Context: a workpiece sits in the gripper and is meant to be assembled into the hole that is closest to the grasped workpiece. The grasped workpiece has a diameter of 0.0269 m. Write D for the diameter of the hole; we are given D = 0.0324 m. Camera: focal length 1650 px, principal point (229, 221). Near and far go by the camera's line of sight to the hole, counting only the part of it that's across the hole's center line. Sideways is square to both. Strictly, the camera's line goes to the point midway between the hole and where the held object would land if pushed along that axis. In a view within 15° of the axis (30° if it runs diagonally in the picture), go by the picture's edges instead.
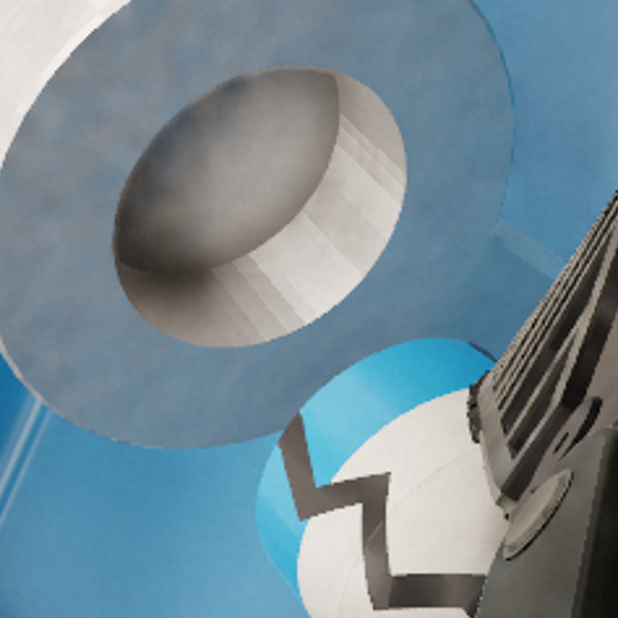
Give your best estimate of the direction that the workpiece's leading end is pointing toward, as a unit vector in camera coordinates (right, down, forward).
[-0.43, -0.47, 0.77]
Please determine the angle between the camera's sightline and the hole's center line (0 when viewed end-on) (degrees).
40 degrees
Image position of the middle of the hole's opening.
(264, 212)
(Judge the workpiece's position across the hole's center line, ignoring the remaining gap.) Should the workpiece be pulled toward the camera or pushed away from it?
pulled
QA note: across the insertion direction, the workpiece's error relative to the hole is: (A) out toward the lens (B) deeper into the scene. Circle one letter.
B
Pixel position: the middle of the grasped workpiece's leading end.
(390, 466)
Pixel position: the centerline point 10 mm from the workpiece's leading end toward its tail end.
(450, 535)
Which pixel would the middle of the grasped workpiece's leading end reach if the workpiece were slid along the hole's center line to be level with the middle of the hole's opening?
(248, 287)
